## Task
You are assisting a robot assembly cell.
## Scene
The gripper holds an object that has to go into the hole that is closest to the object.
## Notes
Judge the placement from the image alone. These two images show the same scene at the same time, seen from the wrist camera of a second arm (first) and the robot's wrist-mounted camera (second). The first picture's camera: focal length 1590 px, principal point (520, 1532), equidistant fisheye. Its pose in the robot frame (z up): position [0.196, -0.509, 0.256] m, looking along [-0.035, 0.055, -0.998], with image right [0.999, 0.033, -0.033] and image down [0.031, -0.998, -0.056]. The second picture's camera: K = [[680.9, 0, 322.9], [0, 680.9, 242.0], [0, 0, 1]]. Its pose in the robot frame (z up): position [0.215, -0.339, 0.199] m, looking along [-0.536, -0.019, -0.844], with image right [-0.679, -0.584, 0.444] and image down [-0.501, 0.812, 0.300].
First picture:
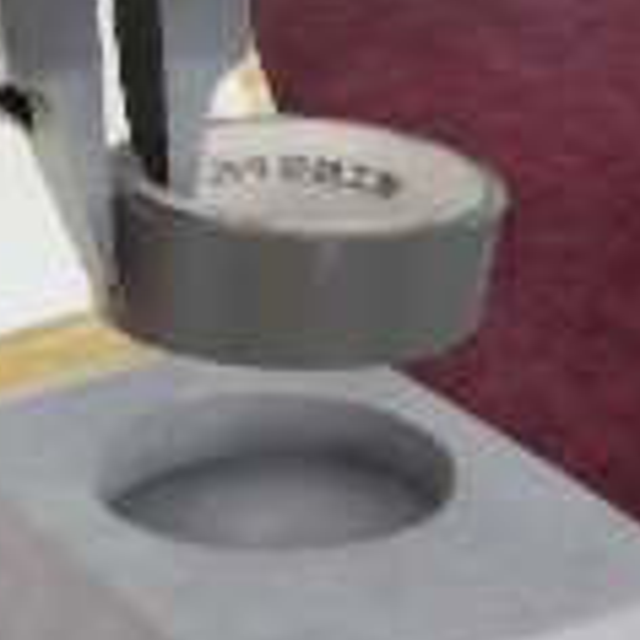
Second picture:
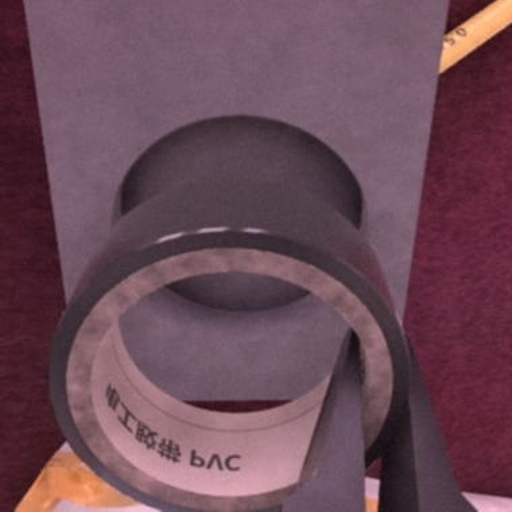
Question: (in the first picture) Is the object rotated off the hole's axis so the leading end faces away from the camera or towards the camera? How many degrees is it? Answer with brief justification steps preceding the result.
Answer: If it were straight, the object would be seen about 69° from end-on
It's seen about 66° from end-on
Its tail end leans 69 - 66 = 3° towards the camera, so its leading end points away from the camera
Answer: Away, 3°
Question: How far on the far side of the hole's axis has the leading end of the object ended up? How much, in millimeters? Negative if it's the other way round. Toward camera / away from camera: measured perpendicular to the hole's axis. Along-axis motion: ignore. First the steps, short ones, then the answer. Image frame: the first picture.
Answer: The first picture: leading end at (284, 294), hole at (272, 464)
The second picture: leading end at (237, 320), hole at (242, 238)
Let g be the gap along the axis, d the offset away from the first picture's camera, and s the offset to the right in the first picture
s ≈ -0.1 mm
In the first picture it looks 27.5 mm out along the axis: 0.89 g + 0.46 d = 27.5
In the second picture it looks -0.3 mm across the axis (right is positive): -0.54 d - 0.84 s = -0.3
Solving: g = 30.5 mm, d = 0.7 mm
Answer: 0.7
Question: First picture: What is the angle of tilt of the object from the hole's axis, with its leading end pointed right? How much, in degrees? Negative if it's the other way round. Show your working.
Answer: Leading end at (284, 294)
20 mm back along its center line: (300, 177)
If it were straight, that would be at (294, 175)
The difference has a component of 5.6 px right
At about 7.23 px/mm, that's 5.6 / 7.23 = 0.8 mm
Its tail end leans asin(0.8 / 20) = 2° that way, so its leading end points left
Answer: -2
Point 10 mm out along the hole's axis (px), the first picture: (276, 411)
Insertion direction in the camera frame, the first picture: [-0.15, 0.40, 0.90]
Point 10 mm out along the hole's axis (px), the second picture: (241, 261)
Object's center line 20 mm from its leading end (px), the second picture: (233, 386)
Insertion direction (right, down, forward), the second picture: [-0.08, -0.48, 0.87]
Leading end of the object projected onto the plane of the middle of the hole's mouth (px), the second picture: (241, 241)
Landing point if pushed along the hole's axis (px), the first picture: (272, 462)
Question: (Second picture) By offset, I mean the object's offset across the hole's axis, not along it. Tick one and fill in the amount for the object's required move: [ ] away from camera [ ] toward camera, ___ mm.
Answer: Toward camera, 0.7 mm
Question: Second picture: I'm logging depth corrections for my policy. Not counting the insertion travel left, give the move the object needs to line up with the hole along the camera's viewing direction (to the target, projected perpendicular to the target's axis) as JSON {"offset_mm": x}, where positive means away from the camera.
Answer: {"offset_mm": -0.7}
